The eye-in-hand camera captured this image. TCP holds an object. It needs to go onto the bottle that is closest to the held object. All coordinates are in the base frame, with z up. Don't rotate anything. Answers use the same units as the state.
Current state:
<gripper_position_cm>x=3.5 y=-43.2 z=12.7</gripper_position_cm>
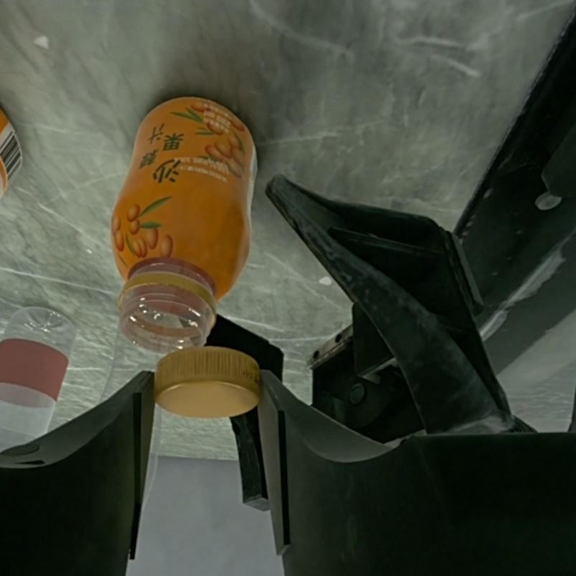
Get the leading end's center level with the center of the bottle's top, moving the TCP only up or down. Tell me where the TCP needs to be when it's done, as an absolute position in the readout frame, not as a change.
x=3.5 y=-43.2 z=11.5
